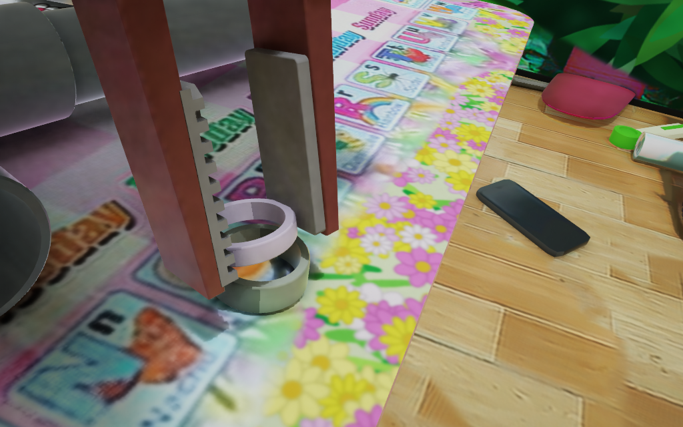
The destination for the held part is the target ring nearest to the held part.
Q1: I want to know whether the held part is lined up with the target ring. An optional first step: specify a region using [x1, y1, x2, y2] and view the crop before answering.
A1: [120, 110, 330, 320]
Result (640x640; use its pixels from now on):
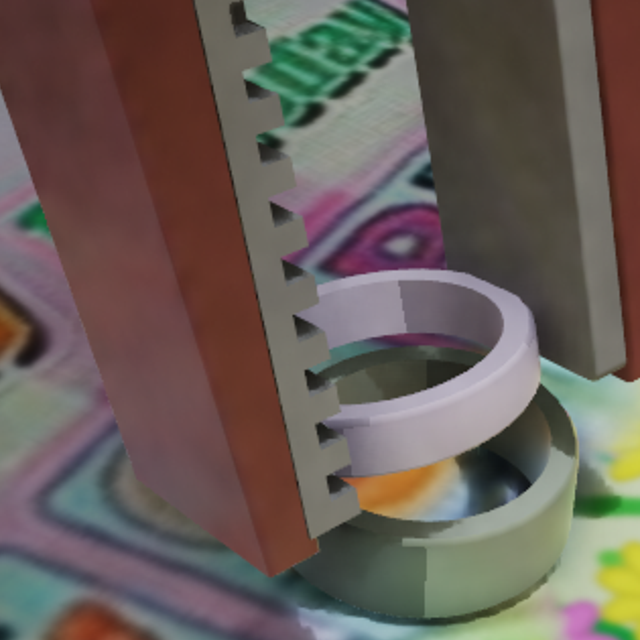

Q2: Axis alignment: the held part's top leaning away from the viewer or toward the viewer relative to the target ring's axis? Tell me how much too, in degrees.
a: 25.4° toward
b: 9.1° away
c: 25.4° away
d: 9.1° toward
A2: b

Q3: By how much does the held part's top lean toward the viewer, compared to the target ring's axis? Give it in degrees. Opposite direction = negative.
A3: -9.1

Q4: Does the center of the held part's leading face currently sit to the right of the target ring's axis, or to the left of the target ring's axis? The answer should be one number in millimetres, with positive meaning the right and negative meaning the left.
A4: -3.4

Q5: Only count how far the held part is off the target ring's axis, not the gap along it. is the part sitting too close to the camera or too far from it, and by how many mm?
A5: too close to the camera, 2.2 mm

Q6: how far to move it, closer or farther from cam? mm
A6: farther, 2.2 mm

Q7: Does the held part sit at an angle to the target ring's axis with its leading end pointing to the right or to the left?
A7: right

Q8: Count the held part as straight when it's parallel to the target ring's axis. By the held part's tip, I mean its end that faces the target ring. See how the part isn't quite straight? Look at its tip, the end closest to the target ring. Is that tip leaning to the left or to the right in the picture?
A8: Right
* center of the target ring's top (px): (427,435)
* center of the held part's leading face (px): (385,393)
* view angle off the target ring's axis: 49.8°
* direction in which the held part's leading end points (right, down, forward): [0.08, 0.88, 0.46]
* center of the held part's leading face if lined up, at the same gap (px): (430,377)
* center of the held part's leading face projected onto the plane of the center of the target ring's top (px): (383,452)
